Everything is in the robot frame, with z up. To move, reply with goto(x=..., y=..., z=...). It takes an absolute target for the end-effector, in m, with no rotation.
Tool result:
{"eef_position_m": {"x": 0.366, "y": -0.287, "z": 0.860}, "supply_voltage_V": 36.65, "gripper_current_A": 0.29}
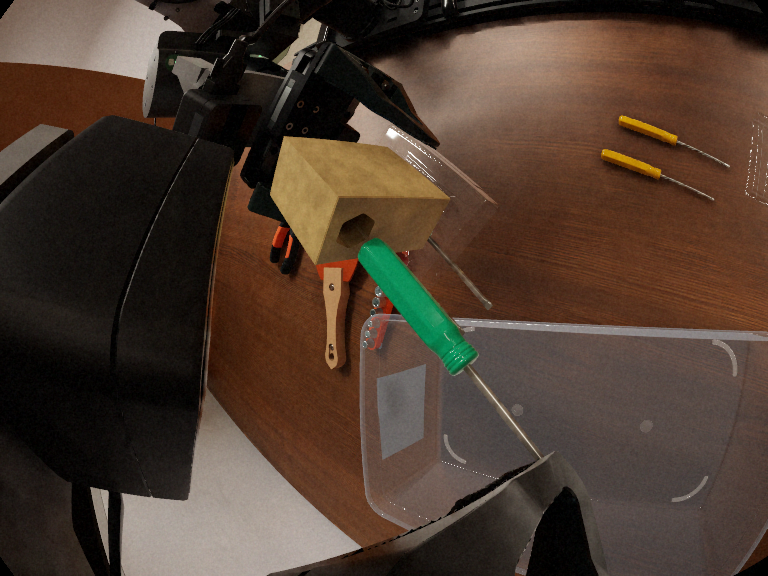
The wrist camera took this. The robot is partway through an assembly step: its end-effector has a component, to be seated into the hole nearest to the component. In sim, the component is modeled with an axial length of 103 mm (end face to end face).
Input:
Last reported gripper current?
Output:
0.29 A
